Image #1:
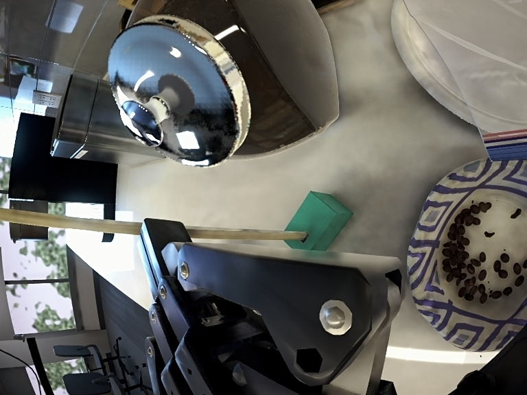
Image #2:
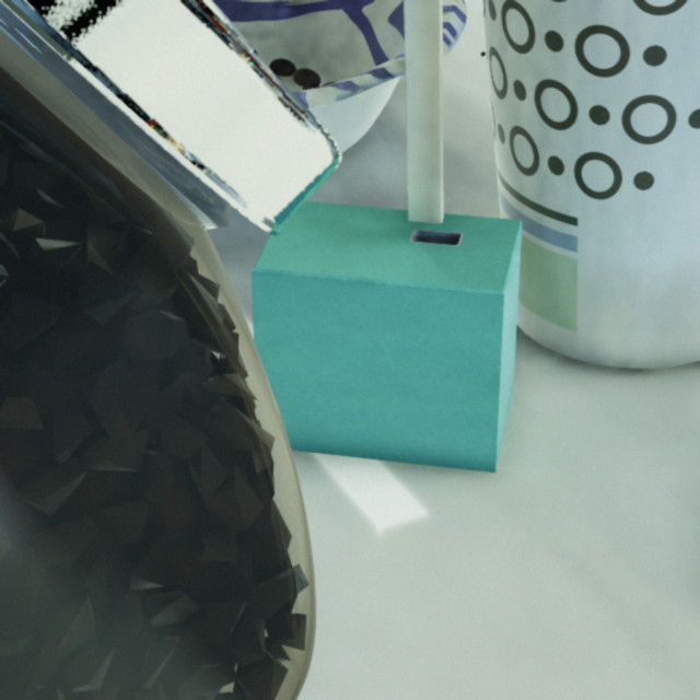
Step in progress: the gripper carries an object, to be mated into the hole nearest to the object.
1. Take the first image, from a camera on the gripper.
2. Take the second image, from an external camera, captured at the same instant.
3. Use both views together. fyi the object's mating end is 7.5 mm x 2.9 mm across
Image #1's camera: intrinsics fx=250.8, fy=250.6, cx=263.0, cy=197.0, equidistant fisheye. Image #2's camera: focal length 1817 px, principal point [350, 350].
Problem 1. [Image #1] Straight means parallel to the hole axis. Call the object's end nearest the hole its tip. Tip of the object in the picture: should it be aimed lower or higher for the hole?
higher
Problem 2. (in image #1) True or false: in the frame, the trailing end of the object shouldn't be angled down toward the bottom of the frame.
False
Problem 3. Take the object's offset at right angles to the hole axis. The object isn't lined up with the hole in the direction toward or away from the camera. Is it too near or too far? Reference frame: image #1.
Too near
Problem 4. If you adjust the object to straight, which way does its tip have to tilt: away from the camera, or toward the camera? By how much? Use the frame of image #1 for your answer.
Away from the camera, 3.9 degrees
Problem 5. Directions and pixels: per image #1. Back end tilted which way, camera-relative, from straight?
Away from the camera.
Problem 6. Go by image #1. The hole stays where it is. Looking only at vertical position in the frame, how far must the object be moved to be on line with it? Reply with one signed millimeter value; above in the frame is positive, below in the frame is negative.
-1.3 mm
